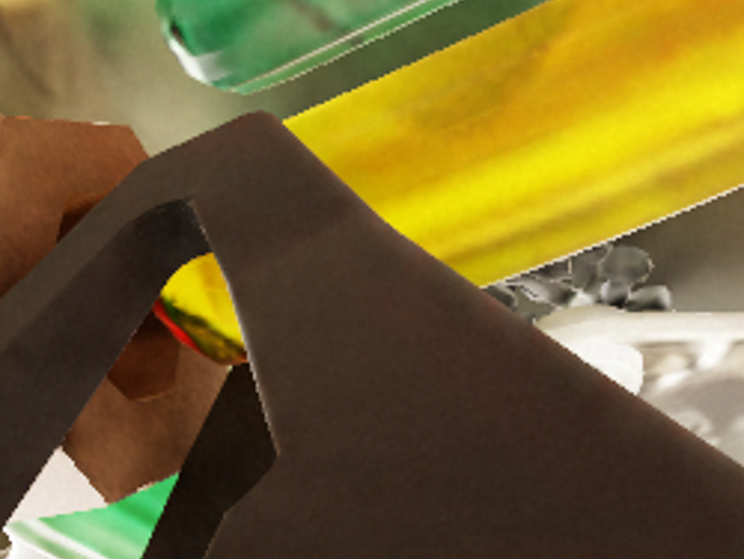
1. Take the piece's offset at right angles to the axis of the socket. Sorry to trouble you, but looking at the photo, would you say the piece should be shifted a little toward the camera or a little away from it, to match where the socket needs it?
toward
